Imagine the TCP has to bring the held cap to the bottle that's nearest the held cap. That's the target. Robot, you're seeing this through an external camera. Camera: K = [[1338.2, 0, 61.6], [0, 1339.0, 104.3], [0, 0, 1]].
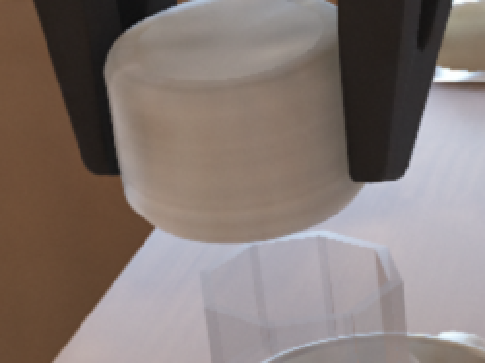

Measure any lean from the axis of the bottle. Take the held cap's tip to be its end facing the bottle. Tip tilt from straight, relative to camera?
7° away from the camera.
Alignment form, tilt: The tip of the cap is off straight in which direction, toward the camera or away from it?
The tip is off straight by 7° away from the camera.
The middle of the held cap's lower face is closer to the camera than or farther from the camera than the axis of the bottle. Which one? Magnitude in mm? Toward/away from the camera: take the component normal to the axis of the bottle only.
6.0 mm farther
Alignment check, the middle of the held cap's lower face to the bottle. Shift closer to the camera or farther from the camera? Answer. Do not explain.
closer
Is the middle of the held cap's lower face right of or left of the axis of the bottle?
left
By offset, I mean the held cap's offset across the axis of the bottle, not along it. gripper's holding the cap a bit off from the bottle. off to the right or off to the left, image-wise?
to the left
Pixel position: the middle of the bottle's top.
(297,275)
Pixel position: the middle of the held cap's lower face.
(249,184)
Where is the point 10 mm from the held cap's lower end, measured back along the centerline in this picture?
(238,109)
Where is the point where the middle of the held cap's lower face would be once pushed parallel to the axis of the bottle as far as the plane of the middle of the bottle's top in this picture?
(258,257)
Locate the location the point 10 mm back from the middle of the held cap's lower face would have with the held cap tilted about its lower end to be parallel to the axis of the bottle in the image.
(238,105)
